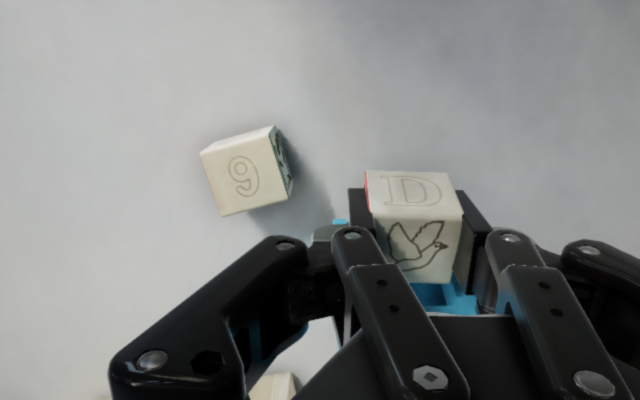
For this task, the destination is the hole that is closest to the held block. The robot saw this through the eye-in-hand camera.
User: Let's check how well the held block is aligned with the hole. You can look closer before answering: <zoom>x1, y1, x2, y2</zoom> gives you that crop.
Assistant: <zoom>260, 170, 470, 380</zoom>
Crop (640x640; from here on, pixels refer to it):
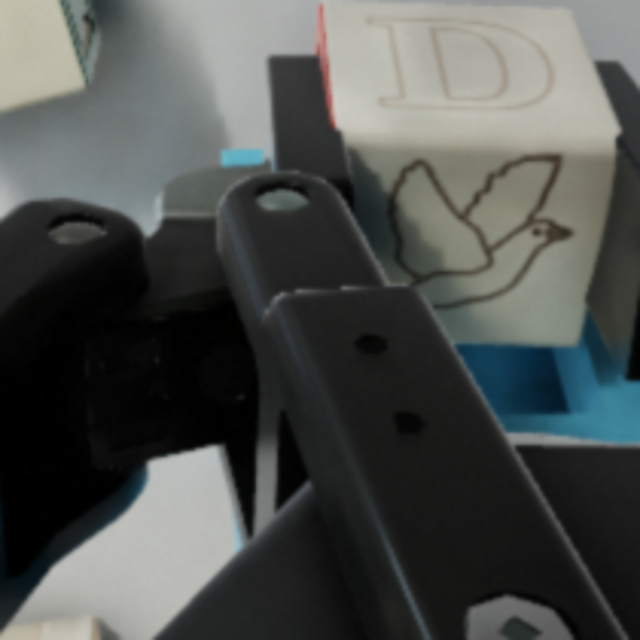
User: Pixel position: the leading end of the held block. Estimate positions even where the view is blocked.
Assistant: [431, 267]
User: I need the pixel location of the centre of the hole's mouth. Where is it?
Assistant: [450, 316]
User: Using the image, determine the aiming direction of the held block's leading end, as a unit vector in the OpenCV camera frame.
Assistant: [-0.02, 0.84, 0.54]
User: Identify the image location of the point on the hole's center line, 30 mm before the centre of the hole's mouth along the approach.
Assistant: [474, 143]
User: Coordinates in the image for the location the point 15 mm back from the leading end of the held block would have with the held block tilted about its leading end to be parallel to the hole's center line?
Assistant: [441, 180]
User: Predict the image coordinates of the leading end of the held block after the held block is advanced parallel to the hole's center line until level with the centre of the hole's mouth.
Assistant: [425, 312]
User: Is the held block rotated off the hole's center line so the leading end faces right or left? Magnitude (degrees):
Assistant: 1° left
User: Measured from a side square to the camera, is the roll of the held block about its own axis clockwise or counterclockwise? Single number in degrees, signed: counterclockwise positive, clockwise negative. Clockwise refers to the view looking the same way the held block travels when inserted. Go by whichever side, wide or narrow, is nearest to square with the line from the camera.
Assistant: 12
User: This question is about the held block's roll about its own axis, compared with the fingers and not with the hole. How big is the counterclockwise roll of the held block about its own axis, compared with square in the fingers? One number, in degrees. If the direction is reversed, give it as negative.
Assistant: -1
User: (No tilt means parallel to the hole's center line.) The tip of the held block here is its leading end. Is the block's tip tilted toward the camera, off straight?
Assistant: Yes.
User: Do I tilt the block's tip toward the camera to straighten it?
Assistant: No.
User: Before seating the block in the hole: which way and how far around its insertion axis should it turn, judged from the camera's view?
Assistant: counterclockwise 3°
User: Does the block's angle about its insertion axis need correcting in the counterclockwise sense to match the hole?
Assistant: Yes.
